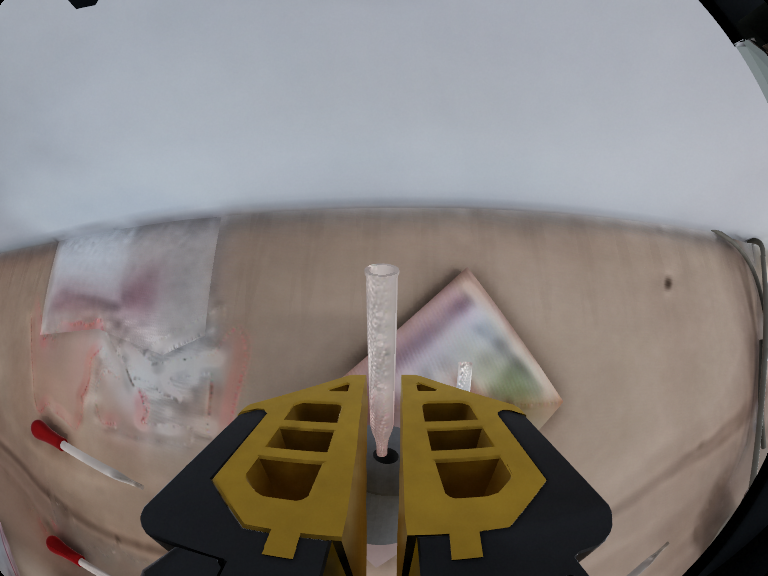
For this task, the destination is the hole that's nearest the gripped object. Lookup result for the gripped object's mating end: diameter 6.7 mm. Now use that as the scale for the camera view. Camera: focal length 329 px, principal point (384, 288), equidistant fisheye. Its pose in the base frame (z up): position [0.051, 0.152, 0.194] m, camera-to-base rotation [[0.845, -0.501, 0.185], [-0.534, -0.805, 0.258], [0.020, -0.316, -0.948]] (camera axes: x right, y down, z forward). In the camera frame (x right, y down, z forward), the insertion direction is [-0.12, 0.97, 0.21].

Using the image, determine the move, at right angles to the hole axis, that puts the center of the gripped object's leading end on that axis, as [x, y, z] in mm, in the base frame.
[1.7, -0.3, -1.5]

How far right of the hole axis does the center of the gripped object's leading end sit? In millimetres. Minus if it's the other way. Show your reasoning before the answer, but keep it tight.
Leading end at (381, 452), hole at (385, 455)
Gap along the axis ≈ 2.4 mm
Pushed straight in, it lands at (381, 458)
Its miss has a component of 4.3 px left
Scale that way ≈ 3.1 px/mm
Offset = 4.3 / 3.1 = 1.4 mm
Answer: -1.4

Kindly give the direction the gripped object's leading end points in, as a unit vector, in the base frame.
[-0.38, -0.61, -0.69]

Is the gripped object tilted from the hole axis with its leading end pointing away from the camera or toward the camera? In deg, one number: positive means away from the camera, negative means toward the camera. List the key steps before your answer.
If it were straight, the gripped object would be seen about 49° from end-on
It's seen about 36° from end-on
Its tail end leans 49 - 36 = 13° toward the camera, so its leading end points away from the camera
Answer: +13

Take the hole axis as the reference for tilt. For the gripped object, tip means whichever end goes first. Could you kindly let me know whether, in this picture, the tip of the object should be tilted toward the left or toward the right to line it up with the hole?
The tip should be tilted toward the left.

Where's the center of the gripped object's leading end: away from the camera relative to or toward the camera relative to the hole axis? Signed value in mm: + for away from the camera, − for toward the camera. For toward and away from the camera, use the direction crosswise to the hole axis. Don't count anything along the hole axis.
-1.8

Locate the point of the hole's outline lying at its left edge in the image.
(372, 453)

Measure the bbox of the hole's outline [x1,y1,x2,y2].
[372, 447, 398, 463]

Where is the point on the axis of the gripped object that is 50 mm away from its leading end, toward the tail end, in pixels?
(382, 319)

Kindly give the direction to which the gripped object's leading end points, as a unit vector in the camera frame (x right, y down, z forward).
[0.00, 0.90, 0.43]

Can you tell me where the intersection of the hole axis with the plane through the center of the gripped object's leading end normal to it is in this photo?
(386, 450)
